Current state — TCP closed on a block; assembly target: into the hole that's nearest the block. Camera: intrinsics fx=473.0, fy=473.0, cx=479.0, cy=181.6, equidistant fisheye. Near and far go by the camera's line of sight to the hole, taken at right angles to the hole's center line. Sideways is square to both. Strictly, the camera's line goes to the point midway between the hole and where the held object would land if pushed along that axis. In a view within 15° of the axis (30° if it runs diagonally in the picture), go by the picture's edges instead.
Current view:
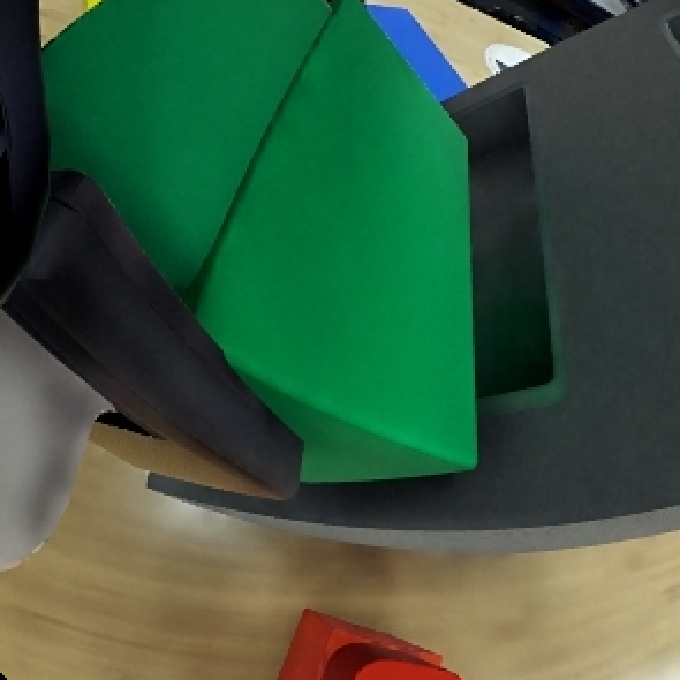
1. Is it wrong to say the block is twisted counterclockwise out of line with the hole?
No
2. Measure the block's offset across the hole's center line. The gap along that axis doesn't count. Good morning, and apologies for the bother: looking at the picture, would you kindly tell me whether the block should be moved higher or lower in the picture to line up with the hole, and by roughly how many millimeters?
Higher, by 15.2 mm
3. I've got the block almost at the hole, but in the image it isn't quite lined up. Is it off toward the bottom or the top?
bottom
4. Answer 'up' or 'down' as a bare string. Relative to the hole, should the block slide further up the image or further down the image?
up
